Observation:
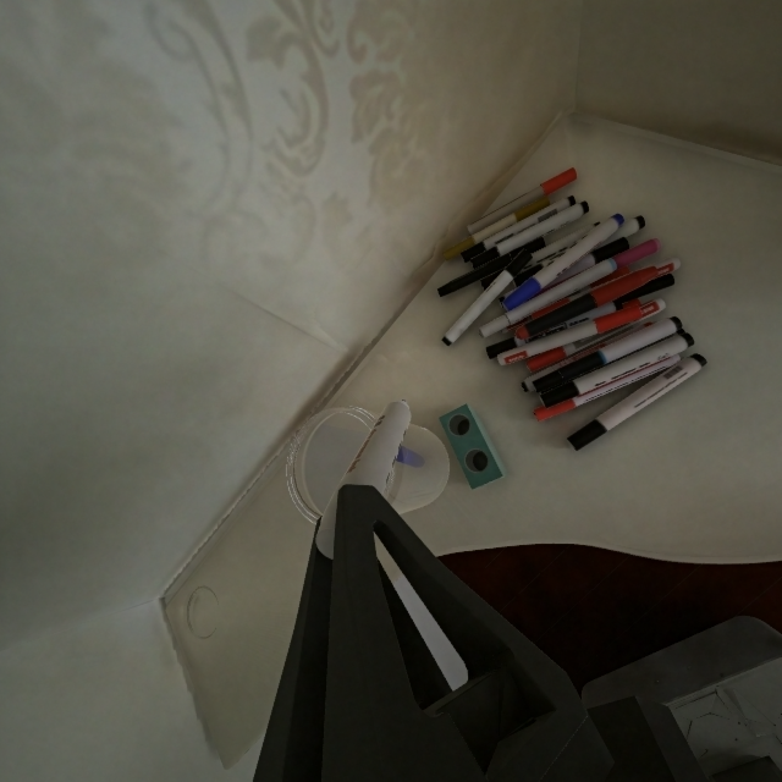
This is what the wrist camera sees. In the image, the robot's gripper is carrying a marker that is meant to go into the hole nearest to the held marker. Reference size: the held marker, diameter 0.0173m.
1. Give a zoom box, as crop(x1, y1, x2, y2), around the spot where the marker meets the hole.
crop(350, 360, 530, 540)
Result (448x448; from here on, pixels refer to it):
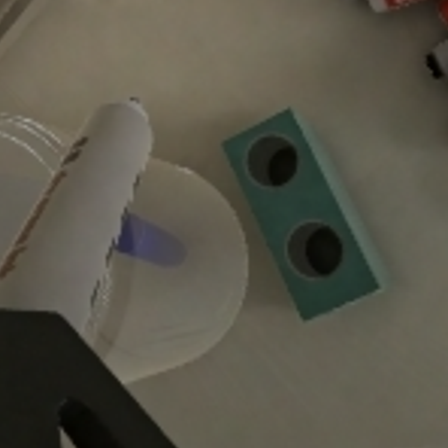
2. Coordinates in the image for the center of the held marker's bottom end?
(134, 101)
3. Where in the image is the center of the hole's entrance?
(272, 161)
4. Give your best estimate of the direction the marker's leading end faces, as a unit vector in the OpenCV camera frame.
[0.21, -0.33, 0.92]
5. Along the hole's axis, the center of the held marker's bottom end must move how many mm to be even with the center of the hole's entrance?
Unclear from nearly end-on: roughly 136 to 172 mm. A side view would help.
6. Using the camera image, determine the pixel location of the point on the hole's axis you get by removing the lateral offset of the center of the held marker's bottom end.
(148, 99)
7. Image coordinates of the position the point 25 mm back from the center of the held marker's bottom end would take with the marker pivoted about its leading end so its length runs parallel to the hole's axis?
(95, 82)
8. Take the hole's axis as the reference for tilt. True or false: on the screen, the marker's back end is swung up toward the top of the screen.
False
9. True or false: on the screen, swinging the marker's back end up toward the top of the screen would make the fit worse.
False
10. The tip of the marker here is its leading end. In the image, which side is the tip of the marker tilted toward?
Left
